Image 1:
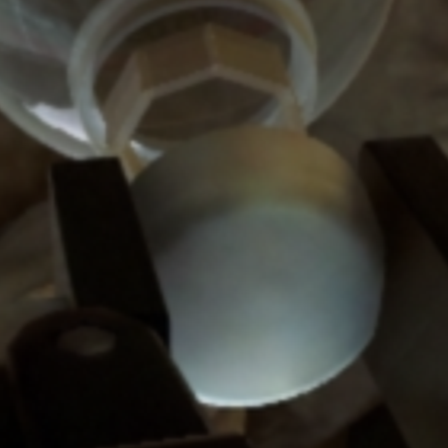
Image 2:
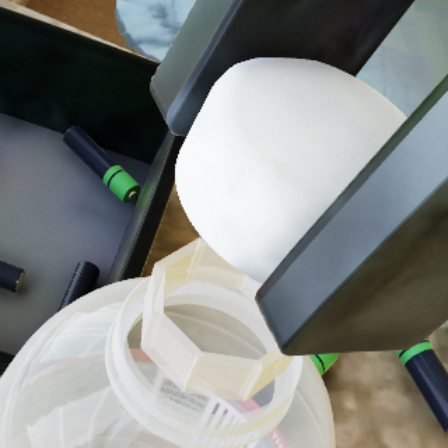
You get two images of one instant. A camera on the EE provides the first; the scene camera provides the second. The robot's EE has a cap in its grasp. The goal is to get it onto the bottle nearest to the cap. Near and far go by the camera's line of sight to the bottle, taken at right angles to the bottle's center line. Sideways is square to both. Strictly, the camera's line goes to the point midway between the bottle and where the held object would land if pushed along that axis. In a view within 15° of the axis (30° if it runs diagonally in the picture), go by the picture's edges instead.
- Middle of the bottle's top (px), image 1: [209, 148]
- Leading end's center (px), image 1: [237, 243]
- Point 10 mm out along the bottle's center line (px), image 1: [222, 208]
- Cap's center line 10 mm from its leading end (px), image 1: [255, 300]
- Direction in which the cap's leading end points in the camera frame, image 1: [-0.05, -0.61, 0.79]
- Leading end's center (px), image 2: [286, 206]
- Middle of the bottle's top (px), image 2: [229, 301]
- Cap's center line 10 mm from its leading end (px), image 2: [329, 139]
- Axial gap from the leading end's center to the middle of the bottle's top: 0.0176 m
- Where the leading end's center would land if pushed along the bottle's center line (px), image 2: [242, 300]
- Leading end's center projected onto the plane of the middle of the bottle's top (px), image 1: [213, 135]
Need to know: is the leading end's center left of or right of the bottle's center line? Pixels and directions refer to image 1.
Right
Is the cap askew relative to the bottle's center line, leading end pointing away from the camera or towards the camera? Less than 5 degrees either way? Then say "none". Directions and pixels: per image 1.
Away
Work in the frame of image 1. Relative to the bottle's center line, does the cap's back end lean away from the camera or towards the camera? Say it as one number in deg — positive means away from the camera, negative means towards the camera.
-7
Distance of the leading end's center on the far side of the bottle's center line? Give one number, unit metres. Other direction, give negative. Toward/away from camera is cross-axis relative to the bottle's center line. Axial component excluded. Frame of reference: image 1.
-0.0017
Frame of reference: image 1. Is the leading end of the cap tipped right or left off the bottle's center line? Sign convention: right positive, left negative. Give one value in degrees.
-3
